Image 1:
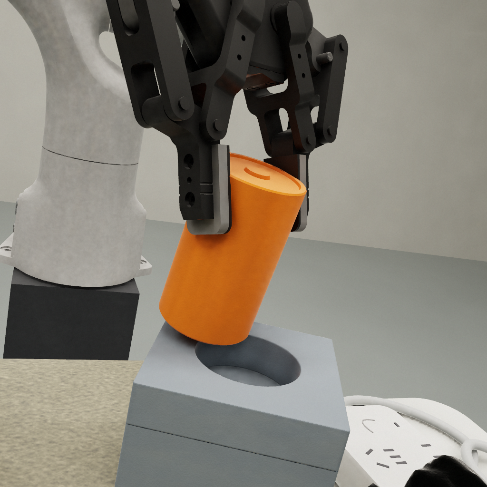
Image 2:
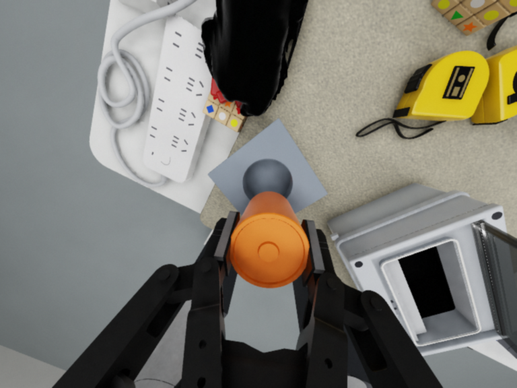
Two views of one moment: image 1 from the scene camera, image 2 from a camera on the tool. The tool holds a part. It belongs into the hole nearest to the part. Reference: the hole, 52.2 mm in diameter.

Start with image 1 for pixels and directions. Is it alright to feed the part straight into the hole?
Not yet. Swing the part's rear end 8° left and 6° away from the camera, pivoting on its leading end. Move the part 25.6 mm right and 16.2 mm toward the camera. Then guide it straight in.
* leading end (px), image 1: (204, 317)
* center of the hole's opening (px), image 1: (248, 357)
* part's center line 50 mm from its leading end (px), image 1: (236, 230)
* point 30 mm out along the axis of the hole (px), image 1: (261, 300)
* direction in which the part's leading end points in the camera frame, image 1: [-0.33, 0.87, 0.36]
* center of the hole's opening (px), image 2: (267, 184)
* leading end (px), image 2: (268, 213)
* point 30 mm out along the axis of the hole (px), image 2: (266, 193)
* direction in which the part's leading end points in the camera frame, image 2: [0.06, -0.17, 0.98]
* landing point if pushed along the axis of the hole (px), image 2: (269, 210)
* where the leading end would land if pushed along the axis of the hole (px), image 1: (201, 332)
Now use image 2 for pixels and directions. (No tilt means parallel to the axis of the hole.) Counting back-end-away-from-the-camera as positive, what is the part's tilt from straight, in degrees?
-10 degrees
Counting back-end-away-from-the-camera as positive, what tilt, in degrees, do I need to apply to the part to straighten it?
10 degrees
